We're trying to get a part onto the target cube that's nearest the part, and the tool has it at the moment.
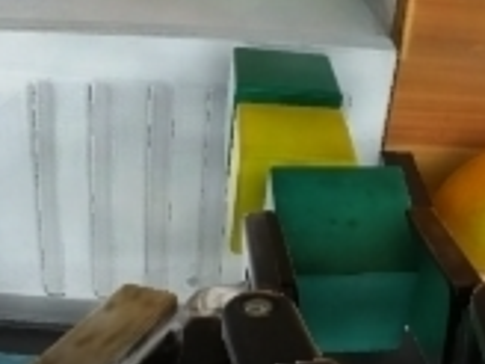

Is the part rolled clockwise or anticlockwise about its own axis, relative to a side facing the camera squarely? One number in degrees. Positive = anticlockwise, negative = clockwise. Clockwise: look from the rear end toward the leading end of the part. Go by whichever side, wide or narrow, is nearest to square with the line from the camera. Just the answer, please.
-14.5
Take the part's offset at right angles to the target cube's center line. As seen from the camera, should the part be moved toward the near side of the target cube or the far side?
far
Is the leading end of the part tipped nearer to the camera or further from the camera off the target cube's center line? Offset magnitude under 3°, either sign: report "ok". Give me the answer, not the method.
Nearer
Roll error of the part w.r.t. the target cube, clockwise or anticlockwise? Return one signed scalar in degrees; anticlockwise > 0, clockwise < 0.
2.2
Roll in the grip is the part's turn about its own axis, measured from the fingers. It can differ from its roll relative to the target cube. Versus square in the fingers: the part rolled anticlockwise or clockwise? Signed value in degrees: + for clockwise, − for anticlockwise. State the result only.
2.4
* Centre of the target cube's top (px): (293, 211)
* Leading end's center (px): (327, 210)
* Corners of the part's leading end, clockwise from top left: (269, 165), (401, 164), (377, 248), (258, 250)
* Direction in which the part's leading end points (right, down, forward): [-0.05, -0.69, 0.72]
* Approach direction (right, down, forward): [-0.03, -0.50, 0.87]
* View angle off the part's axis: 49.6°
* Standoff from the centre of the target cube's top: 12.1 mm
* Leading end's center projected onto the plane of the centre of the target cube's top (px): (320, 181)
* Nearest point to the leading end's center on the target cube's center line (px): (297, 241)
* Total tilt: 14.1°
